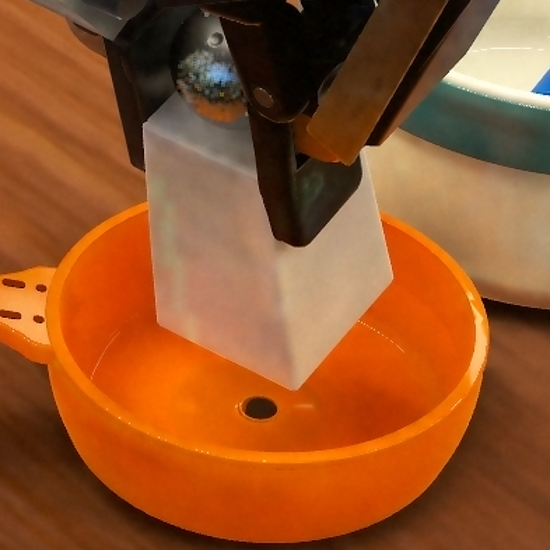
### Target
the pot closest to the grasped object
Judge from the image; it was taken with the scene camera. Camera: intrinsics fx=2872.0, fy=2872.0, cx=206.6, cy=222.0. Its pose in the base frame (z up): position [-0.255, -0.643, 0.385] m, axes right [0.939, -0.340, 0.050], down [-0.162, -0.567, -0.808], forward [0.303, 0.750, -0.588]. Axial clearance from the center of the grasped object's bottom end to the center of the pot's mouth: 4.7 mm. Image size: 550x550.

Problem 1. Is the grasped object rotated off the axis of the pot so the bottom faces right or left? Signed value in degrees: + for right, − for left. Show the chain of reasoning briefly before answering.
Bottom at (276, 303)
30 mm back along its center line: (260, 200)
If it were straight, that would be at (286, 181)
The difference has a component of 23.7 px left
At about 5.17 px/mm, that's 23.7 / 5.17 = 4.6 mm
Its back end leans asin(4.6 / 30) = 9° that way, so its bottom points right
=> +9
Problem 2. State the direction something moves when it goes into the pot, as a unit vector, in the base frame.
[0.00, 0.00, -1.00]
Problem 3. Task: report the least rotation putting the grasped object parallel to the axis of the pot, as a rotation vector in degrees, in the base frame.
[-7, 13, 0]
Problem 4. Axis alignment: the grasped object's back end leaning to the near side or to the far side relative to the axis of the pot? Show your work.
If it were straight, the grasped object would be seen about 53° from end-on
It's seen about 42° from end-on
Its back end leans 53 - 42 = 11° to the near side, so its bottom points to the far side
=> near side
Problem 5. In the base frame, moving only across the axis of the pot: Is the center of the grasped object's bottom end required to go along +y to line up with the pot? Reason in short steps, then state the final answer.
Move right ≈ -1.5 mm, along [0.92, -0.40, 0.00]
Move to the far side ≈ 1.6 mm, along [0.40, 0.92, 0.00]
y: -1.5 × -0.4 + 1.6 × 0.92 = 2.1 mm
=> yes
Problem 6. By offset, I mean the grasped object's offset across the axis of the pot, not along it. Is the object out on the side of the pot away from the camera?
No
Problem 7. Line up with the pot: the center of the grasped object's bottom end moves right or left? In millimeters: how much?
1.5 mm left
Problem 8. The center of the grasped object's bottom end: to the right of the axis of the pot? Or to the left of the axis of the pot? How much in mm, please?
1.5 mm right
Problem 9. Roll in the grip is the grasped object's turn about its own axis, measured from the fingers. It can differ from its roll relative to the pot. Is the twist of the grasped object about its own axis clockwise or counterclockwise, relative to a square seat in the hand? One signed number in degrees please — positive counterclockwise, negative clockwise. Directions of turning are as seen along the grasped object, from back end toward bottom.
+1
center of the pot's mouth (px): (267, 316)
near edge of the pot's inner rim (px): (256, 451)
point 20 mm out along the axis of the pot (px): (273, 236)
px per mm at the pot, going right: 5.0
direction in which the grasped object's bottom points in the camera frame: [0.12, 0.68, 0.72]
